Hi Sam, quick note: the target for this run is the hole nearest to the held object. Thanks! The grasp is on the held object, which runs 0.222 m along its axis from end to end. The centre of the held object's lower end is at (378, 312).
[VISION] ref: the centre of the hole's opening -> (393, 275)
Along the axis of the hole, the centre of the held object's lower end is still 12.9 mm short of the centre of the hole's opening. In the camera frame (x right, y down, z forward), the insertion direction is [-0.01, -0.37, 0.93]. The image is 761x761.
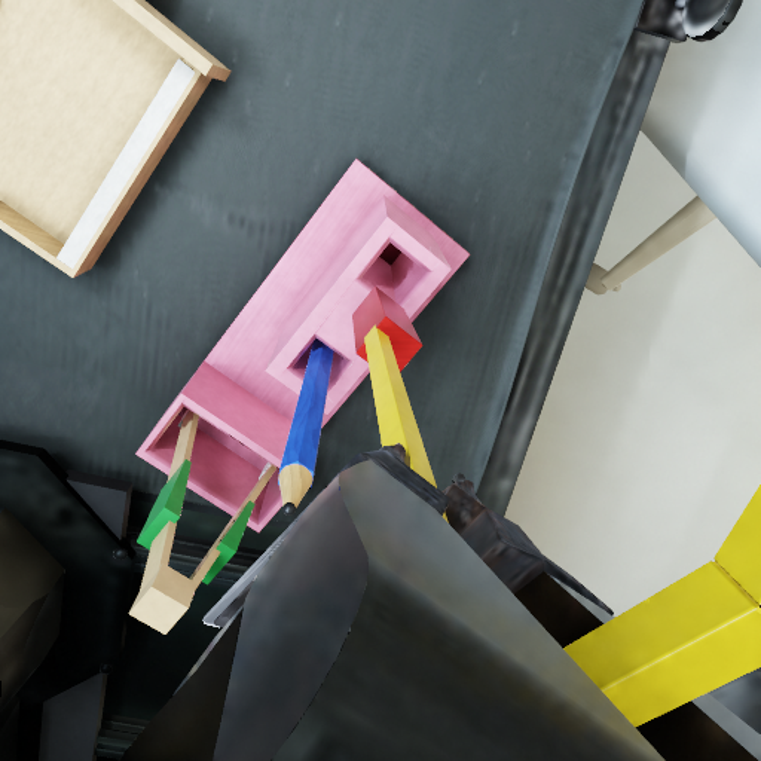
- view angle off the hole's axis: 13°
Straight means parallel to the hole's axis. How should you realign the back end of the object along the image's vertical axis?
Tilt it down
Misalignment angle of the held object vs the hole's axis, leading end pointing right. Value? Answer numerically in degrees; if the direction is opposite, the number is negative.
-3
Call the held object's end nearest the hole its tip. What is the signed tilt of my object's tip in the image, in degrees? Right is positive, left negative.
-3°
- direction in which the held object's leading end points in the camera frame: [-0.06, -0.29, 0.95]
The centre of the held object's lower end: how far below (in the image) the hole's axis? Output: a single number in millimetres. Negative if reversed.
+11.6
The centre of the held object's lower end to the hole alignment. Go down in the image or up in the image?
up
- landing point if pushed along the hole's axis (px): (377, 303)
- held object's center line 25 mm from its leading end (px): (382, 325)
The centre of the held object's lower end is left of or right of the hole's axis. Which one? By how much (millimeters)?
6.4 mm left
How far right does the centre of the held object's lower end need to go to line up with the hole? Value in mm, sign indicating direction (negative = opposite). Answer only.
+6.4
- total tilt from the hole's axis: 5°
